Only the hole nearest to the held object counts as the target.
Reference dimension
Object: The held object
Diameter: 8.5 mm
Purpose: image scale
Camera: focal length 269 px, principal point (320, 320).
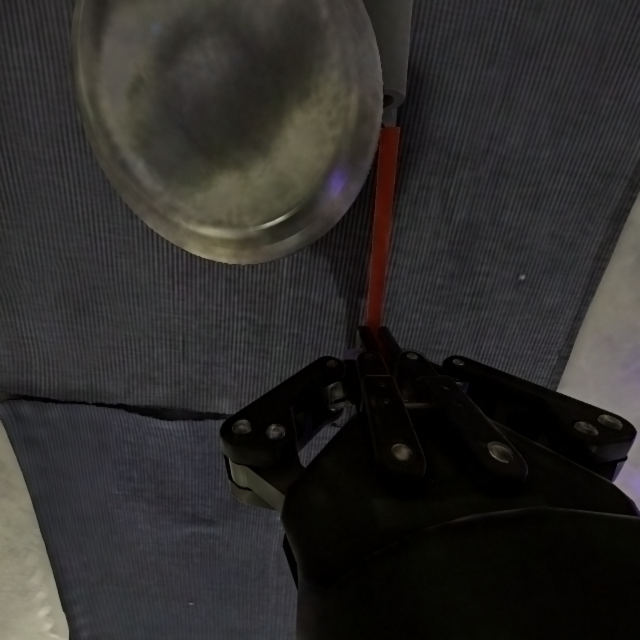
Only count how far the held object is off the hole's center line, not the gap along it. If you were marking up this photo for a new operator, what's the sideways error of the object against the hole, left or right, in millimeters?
Right, 6.0 mm

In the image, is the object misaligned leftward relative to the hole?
No

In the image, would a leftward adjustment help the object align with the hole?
Yes

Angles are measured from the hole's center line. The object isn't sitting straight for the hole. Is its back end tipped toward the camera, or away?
Away

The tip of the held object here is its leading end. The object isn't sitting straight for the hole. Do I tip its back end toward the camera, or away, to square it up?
Toward

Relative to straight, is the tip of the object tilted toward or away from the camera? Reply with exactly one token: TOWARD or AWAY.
TOWARD

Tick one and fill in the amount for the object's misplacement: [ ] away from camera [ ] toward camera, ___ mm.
Toward camera, 2.0 mm

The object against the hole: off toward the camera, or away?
toward the camera
